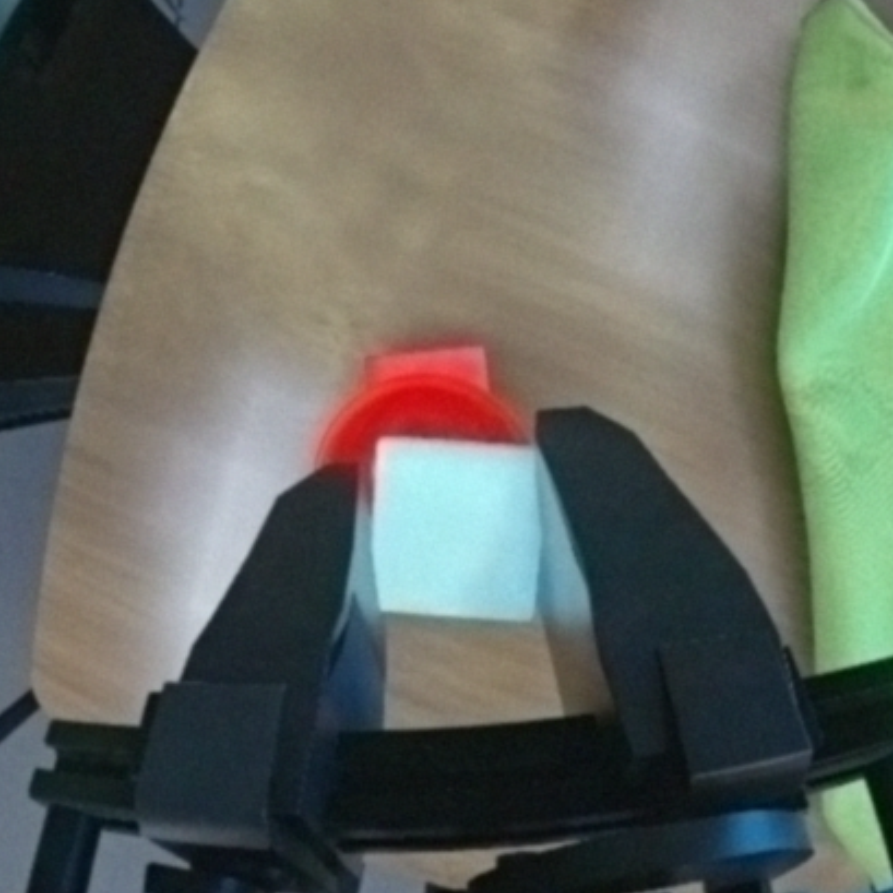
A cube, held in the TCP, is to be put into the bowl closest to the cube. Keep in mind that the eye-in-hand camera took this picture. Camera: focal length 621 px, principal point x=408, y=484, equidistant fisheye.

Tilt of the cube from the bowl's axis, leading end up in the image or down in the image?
Down
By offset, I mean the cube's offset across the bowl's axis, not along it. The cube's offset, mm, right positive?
7 mm
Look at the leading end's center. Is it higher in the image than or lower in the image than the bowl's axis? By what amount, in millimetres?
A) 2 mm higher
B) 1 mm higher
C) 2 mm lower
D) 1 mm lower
B
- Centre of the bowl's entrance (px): x=425, y=489
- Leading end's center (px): x=457, y=511
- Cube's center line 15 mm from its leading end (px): x=457, y=524
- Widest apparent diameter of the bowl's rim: 206 px
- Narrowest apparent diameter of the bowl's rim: 200 px
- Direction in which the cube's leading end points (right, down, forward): [0.08, -0.08, 0.99]
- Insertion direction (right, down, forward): [0.08, -0.19, 0.98]
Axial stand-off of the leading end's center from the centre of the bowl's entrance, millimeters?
Can't tell exactly from nearly end-on: roughly 18 to 32 mm. A side view would help.
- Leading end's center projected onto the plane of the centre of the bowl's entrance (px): x=458, y=486
